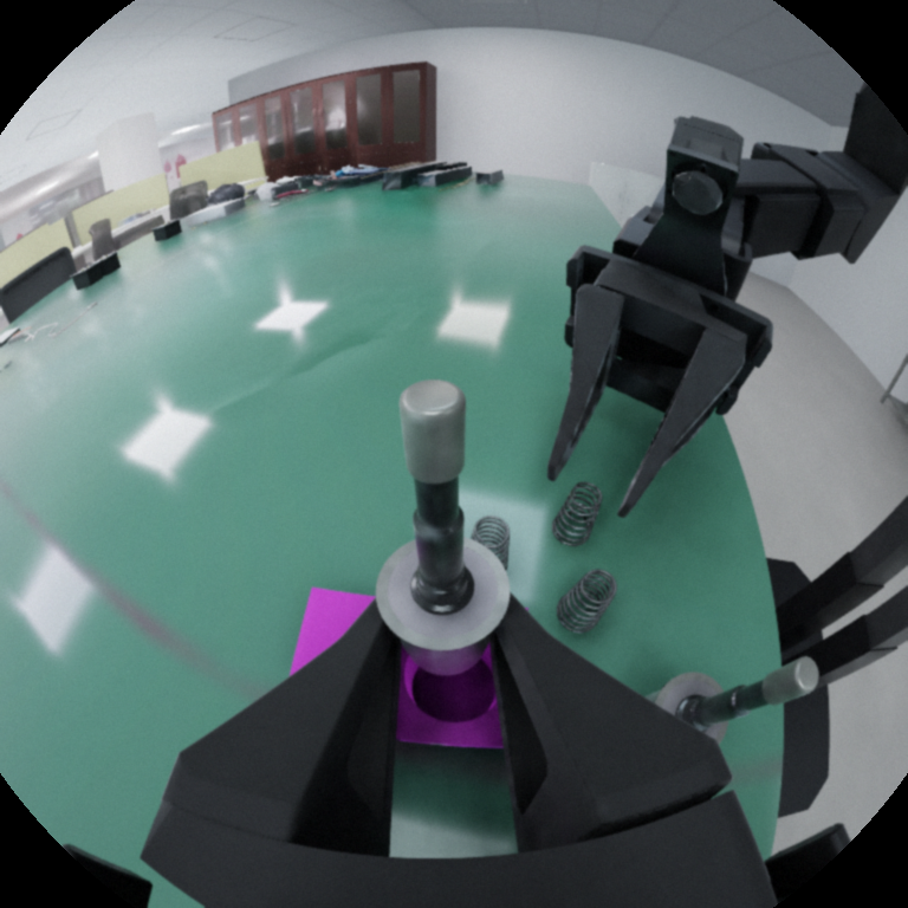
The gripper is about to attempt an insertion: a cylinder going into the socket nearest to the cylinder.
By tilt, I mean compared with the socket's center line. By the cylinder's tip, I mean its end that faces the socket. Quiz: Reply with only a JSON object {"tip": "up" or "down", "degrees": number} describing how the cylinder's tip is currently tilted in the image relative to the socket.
{"tip": "down", "degrees": 5}
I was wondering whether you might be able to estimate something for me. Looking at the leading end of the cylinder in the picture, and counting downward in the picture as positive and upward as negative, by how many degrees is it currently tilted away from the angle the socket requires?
+5°
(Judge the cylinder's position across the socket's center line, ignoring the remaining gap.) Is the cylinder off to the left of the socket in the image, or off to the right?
It's off to the left.
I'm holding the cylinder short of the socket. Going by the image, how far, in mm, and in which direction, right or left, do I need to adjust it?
3 mm, right
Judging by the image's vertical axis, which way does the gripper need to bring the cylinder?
Down
